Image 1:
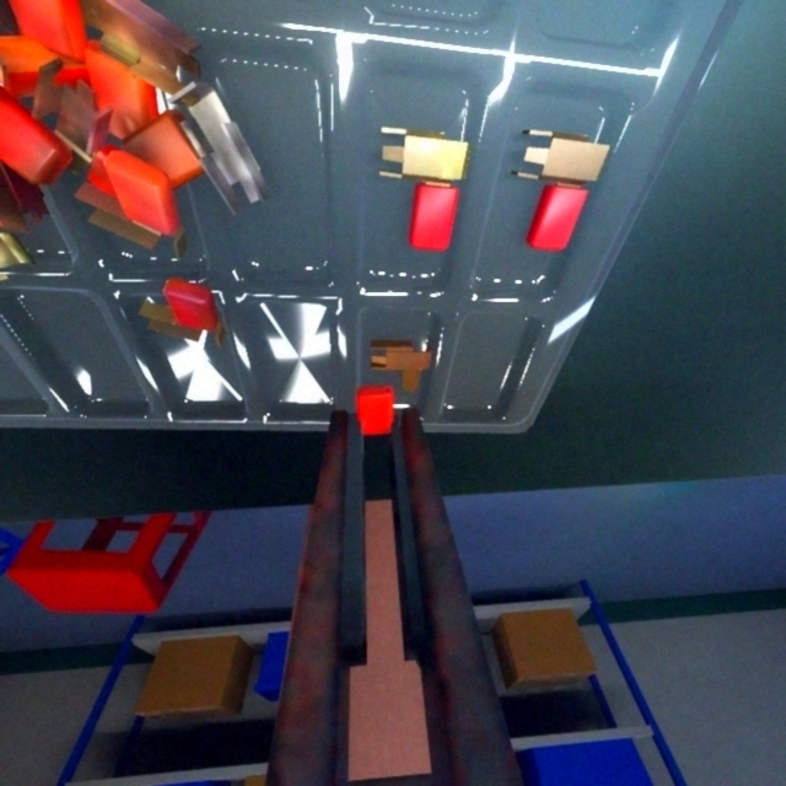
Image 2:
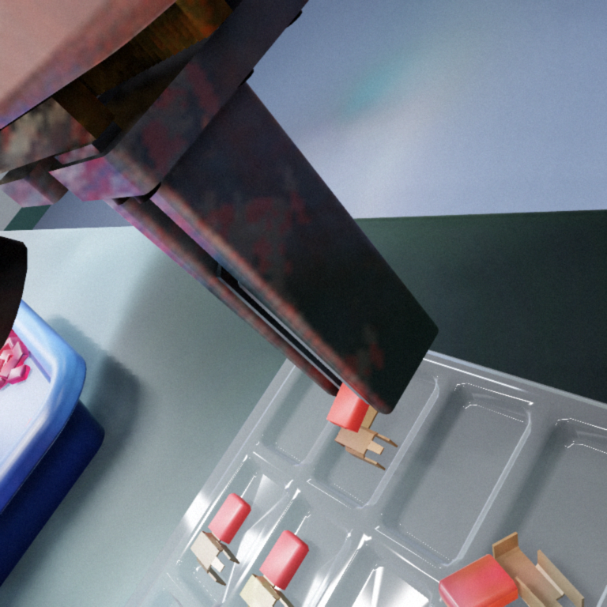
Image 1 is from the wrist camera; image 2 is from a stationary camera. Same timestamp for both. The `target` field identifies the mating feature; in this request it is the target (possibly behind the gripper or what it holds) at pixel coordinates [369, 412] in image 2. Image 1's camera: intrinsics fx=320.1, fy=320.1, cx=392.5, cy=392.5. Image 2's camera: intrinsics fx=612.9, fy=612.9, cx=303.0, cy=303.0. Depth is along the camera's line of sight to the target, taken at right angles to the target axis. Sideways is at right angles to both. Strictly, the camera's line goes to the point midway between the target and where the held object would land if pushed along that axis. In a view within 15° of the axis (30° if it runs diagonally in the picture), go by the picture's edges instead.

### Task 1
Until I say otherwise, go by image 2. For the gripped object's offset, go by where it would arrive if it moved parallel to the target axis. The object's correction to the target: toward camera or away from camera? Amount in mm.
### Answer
Away from camera, 10.4 mm.
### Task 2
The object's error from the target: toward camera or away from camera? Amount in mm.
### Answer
Toward camera, 10.4 mm.
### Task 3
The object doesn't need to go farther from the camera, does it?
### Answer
Yes, it does.
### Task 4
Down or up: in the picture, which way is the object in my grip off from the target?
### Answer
down
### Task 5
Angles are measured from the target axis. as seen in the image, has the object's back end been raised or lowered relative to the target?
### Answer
it's been lowered.
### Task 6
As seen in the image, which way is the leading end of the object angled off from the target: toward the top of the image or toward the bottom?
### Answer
top
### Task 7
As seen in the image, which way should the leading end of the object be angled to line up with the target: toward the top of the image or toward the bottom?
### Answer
bottom
